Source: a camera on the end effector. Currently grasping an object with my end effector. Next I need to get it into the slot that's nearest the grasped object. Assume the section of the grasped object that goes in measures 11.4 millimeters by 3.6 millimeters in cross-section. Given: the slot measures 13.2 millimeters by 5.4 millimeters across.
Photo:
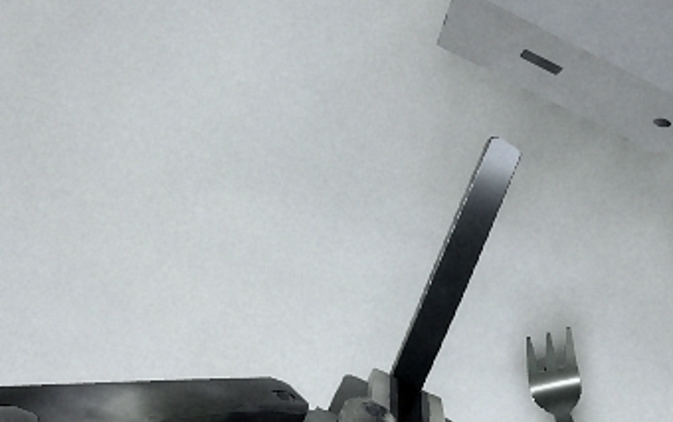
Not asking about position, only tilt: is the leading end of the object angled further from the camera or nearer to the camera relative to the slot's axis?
Further

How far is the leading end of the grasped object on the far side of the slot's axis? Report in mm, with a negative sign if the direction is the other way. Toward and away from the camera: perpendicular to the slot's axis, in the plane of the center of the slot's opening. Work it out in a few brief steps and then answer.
Leading end at (505, 144), slot at (540, 62)
Gap along the axis ≈ 27.7 mm
Pushed straight in, it lands at (543, 56)
Its miss has a component of 6.8 px nearer to the camera
Scale that way ≈ 1.82 px/mm
Offset = 6.8 / 1.82 = 3.7 mm
=> -3.7

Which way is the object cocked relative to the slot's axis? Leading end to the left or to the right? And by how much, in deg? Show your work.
Leading end at (505, 144)
50 mm back along its center line: (439, 298)
If it were straight, that would be at (438, 298)
The difference has a component of 0.5 px to the right
At about 3.33 px/mm, that's 0.5 / 3.33 = 0.2 mm
Its tail end leans asin(0.2 / 50) = 0° that way
=> 0 deg

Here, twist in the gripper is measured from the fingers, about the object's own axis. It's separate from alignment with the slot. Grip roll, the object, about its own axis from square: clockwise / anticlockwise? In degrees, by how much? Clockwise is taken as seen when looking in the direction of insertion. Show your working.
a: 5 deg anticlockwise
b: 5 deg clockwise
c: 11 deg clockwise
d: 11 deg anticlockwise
Across its leading end, its midline runs from (490, 135) to (520, 153)
Square in the fingers, that would run from (489, 136) to (522, 152)
So it's rolled about 11° clockwise
=> c

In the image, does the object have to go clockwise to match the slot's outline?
No.
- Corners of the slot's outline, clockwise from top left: (524, 48), (563, 68), (556, 75), (518, 56)
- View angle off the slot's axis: 62 deg
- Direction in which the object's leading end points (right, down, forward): [0.40, -0.92, 0.00]
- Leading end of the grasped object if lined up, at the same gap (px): (503, 148)
